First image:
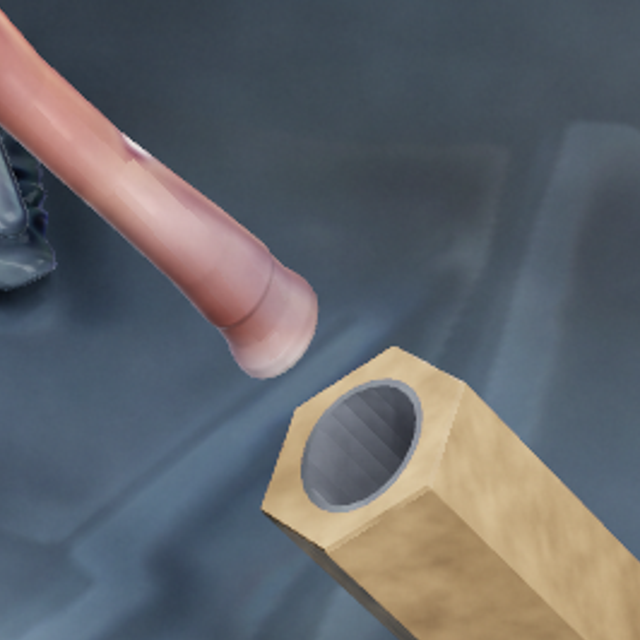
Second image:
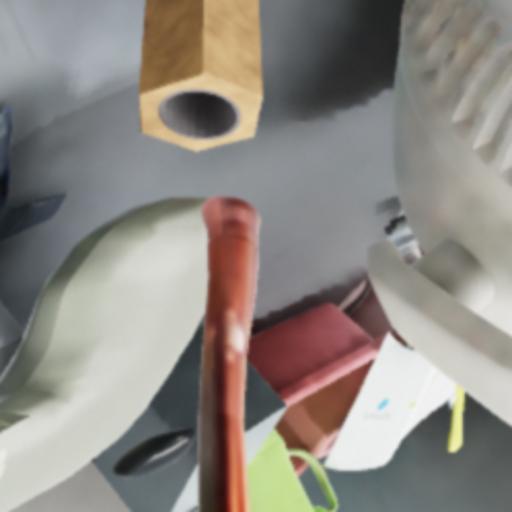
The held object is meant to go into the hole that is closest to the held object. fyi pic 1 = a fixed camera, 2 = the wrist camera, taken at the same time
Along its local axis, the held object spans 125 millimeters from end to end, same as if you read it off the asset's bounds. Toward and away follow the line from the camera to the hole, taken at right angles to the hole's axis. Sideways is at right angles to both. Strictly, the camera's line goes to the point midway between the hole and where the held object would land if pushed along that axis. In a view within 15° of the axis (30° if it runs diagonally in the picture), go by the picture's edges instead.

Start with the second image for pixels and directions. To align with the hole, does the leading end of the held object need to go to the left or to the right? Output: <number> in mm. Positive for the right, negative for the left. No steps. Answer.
-6

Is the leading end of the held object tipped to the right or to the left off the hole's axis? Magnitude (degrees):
0°

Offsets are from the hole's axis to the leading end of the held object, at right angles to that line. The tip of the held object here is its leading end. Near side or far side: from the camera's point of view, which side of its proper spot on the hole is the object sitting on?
Far side

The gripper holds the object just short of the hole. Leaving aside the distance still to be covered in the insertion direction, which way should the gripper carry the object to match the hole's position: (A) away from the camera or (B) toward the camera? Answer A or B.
B
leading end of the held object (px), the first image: [284, 337]
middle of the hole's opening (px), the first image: [359, 445]
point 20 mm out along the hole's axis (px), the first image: [238, 327]
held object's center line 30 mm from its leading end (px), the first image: [85, 142]
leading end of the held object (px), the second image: [230, 207]
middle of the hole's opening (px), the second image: [199, 115]
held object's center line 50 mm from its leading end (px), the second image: [227, 492]
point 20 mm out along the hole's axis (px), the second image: [197, 206]
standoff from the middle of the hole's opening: 19 mm
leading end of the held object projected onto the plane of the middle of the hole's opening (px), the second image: [229, 121]
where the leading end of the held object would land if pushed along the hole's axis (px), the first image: [399, 451]
